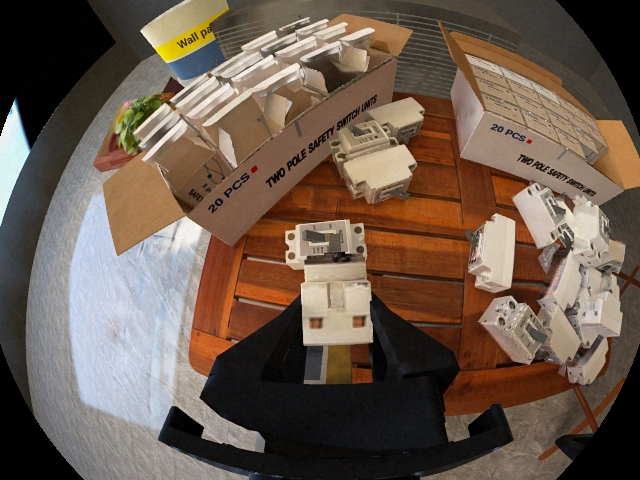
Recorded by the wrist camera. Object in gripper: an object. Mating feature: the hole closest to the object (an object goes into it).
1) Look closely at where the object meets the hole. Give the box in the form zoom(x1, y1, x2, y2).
zoom(210, 160, 480, 430)
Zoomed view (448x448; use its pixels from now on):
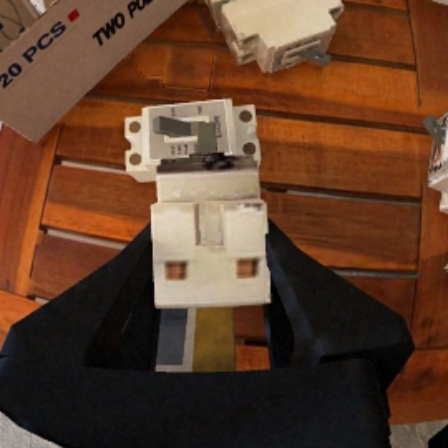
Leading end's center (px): x=214, y=275
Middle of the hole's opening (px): x=150, y=308
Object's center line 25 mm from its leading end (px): x=211, y=216
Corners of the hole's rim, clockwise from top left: x=130, y=269, x=196, y=269, x=181, y=365, x=84, y=358
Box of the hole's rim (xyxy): [84, 269, 196, 365]
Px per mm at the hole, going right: 2.2
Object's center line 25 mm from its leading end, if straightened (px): x=212, y=219
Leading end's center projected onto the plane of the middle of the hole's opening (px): x=215, y=316
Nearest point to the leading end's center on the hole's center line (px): x=146, y=268
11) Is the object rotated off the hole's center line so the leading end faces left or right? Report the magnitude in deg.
1 degree left
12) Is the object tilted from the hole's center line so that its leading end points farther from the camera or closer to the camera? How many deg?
13 degrees closer
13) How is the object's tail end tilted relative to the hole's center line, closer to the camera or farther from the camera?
Farther
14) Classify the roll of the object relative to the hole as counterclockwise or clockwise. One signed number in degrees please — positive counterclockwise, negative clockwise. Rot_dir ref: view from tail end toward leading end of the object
1
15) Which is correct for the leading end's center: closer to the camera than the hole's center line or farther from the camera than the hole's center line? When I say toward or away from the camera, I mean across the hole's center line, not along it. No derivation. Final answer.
Closer
